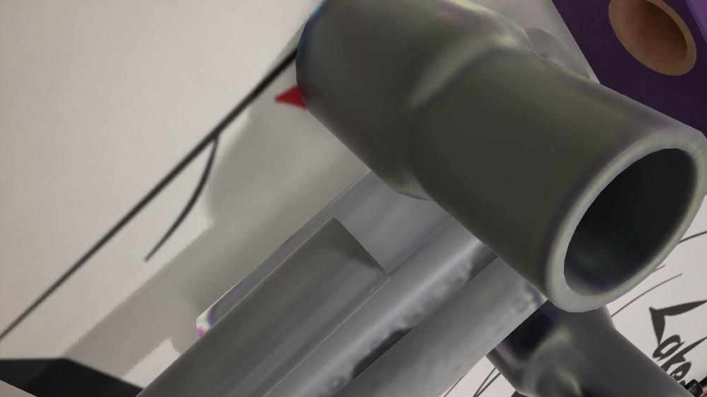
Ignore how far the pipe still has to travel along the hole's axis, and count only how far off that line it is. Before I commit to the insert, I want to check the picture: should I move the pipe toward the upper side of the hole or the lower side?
Move it toward the lower side in the picture.

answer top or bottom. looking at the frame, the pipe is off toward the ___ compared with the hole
top

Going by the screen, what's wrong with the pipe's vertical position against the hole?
It's high

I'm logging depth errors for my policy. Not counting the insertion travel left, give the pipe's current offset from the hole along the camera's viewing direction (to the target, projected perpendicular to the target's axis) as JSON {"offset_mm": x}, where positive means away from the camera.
{"offset_mm": -4}

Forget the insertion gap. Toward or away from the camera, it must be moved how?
Away from the camera

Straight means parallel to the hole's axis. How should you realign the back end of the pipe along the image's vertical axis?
Tilt it up

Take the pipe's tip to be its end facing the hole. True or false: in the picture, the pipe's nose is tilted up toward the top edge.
True

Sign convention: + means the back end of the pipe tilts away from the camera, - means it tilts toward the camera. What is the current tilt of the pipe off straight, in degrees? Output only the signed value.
-2

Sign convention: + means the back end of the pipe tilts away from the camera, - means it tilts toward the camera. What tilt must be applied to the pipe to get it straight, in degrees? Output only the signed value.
+2
